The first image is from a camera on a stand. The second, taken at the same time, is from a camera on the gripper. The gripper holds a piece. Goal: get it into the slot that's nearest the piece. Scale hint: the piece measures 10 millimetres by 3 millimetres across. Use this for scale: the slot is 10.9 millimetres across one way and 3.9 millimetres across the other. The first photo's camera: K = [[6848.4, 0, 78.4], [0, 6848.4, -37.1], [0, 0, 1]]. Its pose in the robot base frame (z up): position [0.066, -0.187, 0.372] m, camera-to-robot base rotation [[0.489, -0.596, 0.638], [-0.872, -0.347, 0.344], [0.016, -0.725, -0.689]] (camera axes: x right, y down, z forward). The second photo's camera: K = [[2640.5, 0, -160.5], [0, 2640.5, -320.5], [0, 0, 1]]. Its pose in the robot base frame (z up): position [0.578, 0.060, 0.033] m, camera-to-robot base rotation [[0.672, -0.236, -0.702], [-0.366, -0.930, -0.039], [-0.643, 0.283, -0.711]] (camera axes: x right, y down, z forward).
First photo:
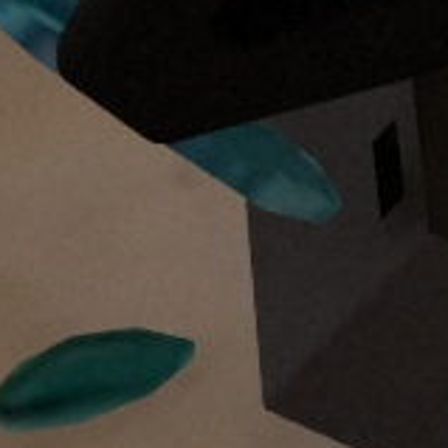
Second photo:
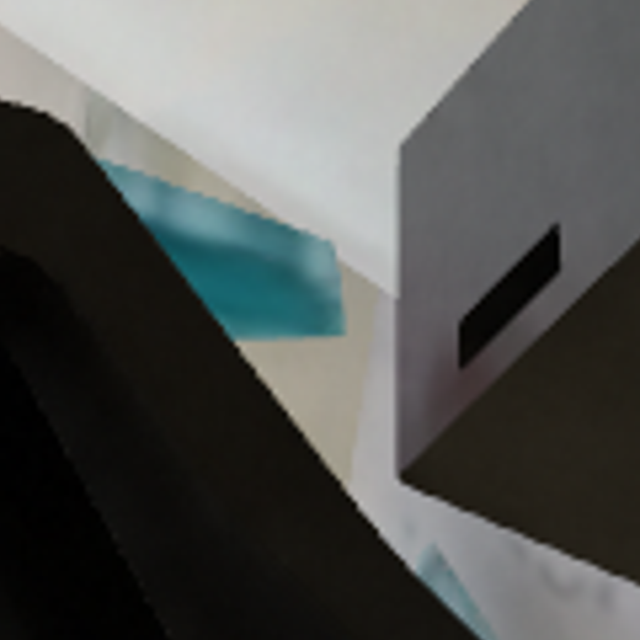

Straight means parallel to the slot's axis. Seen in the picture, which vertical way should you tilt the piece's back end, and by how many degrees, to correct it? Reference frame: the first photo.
Down, 7.4°
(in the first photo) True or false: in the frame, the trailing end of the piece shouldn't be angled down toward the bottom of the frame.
False
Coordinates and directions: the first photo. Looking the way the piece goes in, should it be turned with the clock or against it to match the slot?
With it
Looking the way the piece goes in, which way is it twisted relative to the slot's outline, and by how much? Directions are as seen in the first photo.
Counterclockwise, 4.8°
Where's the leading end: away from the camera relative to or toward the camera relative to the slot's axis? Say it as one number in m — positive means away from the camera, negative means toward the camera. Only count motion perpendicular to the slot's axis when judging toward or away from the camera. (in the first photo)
-0.0053
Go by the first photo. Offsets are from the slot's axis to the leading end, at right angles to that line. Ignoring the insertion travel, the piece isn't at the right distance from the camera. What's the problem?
It's too close to the camera.
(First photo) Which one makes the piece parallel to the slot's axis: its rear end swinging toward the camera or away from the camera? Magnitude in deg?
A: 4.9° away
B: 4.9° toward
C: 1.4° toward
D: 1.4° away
A
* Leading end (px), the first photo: (332, 209)
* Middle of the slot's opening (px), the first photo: (388, 168)
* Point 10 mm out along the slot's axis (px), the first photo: (302, 129)
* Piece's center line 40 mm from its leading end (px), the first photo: (20, 3)
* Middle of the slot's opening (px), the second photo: (508, 297)
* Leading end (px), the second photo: (348, 310)
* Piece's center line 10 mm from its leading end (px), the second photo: (202, 266)
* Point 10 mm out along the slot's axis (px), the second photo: (358, 231)
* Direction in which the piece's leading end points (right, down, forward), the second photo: [0.92, 0.32, 0.24]
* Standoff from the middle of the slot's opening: 0.0063 m
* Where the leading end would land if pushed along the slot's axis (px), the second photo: (438, 350)
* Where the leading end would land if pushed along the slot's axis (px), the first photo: (386, 233)
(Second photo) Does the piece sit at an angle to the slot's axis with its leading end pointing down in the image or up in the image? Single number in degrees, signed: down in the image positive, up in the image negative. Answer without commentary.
-5.8
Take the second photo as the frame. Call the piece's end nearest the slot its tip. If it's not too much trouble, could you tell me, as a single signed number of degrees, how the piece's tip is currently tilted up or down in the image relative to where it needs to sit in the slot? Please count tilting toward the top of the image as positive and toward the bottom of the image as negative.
+5.8°
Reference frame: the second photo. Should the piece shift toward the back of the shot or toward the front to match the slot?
Toward the front
